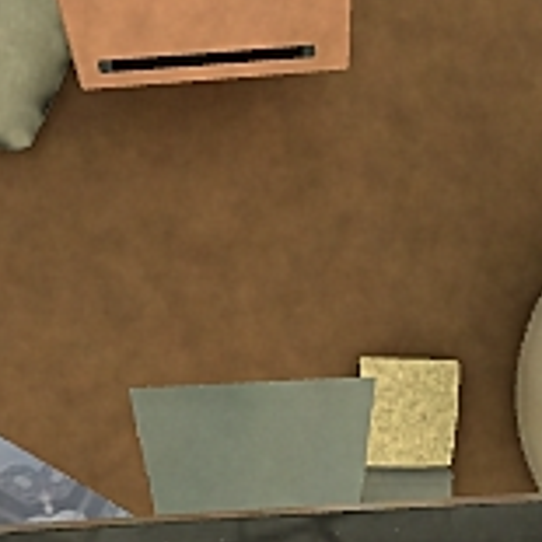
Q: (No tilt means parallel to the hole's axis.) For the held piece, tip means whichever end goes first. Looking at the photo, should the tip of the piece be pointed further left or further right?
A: It should be pointed further left.
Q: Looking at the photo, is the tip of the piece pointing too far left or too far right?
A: It's pointing too far right.
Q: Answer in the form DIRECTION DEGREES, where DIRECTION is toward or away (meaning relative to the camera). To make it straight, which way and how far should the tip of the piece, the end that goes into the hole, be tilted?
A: toward 4
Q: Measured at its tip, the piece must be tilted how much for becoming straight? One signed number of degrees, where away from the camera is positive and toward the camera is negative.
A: -4°
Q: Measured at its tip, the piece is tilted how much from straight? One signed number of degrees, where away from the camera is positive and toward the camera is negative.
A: +4°
